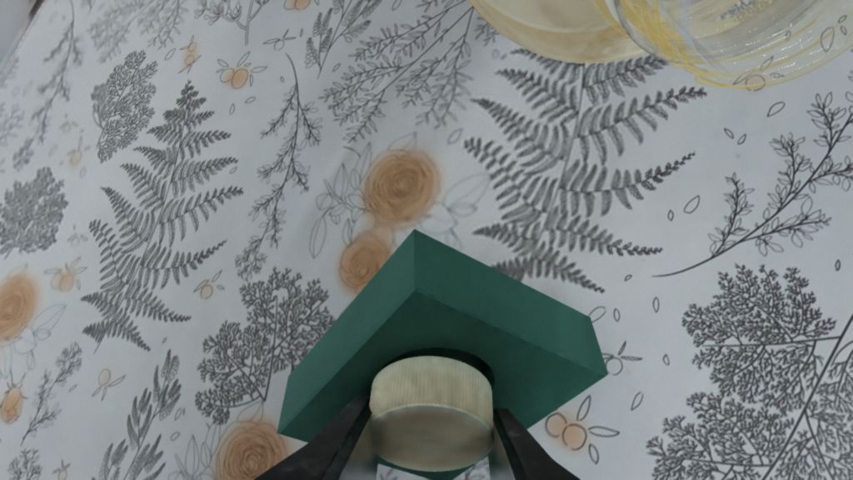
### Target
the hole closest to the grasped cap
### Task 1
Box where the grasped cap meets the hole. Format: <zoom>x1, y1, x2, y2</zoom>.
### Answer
<zoom>340, 270, 550, 480</zoom>
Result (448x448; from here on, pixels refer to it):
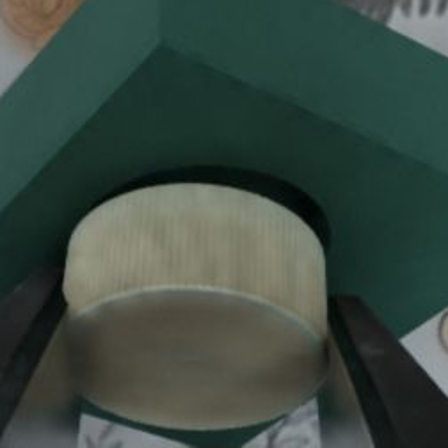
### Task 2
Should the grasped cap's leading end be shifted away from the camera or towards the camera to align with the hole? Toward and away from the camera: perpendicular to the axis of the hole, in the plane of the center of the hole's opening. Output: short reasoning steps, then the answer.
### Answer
Leading end at (195, 262), hole at (203, 245)
Gap along the axis ≈ 3.6 mm
Pushed straight in, it lands at (195, 236)
Its miss has a component of 9.3 px towards the camera
Scale that way ≈ 4.78 px/mm
Offset = 9.3 / 4.78 = 1.9 mm
=> Away
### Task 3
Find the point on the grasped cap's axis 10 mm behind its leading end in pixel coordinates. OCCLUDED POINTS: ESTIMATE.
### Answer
(192, 338)
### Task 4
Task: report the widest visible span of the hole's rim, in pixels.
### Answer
254 px
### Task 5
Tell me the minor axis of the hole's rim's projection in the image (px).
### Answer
147 px
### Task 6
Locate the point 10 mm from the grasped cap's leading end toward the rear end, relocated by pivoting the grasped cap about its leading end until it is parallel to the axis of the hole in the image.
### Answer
(197, 339)
